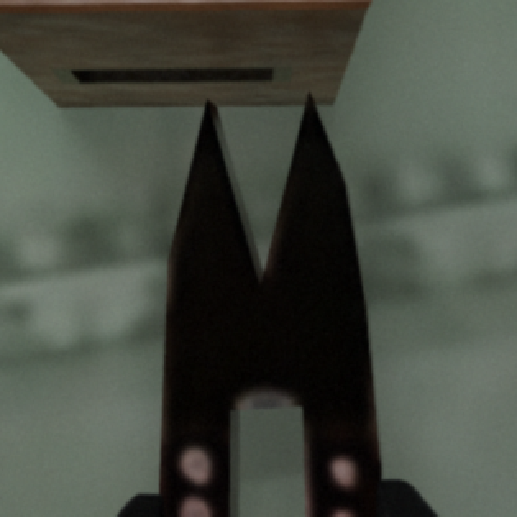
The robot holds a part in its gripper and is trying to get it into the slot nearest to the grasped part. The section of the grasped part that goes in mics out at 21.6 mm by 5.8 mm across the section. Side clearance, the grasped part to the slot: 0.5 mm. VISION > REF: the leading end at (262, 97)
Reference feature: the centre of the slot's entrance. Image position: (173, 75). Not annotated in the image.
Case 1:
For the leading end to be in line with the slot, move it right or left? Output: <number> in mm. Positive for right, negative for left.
-9.9
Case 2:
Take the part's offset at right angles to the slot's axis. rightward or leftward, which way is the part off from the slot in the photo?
rightward
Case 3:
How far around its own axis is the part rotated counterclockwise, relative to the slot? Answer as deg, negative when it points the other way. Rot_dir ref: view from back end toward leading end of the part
8
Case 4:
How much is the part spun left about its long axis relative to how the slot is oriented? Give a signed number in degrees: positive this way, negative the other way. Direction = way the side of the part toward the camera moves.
8
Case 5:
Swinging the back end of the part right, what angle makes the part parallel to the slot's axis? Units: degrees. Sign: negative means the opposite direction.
-1
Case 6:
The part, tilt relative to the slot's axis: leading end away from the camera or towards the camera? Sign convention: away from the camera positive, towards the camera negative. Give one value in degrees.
-1
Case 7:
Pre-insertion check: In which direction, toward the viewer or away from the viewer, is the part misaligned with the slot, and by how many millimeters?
Toward the viewer, 3.0 mm
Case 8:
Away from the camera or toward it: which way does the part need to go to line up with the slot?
away
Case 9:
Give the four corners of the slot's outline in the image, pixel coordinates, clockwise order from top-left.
(69, 70), (273, 68), (272, 81), (80, 82)
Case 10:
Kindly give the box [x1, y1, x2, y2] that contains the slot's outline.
[69, 68, 273, 82]
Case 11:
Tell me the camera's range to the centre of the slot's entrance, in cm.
11.7 cm
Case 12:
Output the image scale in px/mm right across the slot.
8.8
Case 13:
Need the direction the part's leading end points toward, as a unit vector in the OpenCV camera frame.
[-0.01, -0.99, 0.15]
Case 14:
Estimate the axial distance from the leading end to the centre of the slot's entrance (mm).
3.1
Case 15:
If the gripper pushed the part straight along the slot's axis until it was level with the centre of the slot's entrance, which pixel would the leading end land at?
(262, 69)
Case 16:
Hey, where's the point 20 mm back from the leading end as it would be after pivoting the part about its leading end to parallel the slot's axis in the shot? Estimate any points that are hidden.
(264, 280)
